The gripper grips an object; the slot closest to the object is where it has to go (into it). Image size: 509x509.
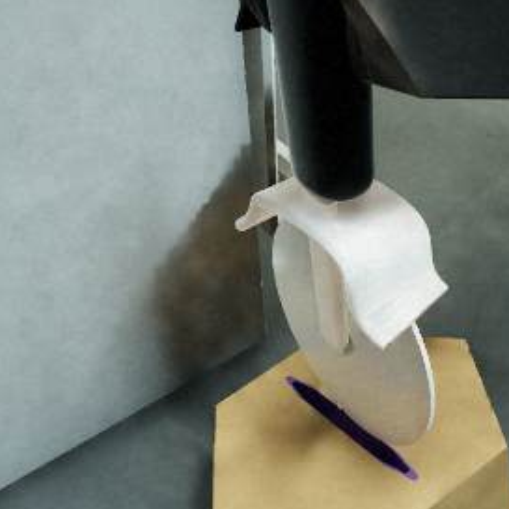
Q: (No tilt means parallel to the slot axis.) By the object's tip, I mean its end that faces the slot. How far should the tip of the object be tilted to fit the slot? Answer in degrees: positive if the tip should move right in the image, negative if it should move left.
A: +9°
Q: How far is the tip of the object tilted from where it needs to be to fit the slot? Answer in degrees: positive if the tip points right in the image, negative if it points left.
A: -9°
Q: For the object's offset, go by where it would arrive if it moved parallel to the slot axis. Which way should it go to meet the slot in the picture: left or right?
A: Left
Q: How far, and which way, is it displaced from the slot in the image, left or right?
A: 1.8 mm right
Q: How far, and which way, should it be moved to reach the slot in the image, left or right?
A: 1.8 mm left
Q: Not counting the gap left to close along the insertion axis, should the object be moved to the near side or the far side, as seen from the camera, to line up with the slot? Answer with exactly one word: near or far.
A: far
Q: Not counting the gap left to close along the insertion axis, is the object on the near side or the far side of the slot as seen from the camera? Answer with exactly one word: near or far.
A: near
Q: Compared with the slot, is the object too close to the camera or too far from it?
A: Too close
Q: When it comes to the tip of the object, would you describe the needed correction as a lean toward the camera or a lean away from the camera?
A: Toward
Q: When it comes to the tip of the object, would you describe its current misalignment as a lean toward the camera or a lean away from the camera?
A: Away
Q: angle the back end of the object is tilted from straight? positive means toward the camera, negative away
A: +7°
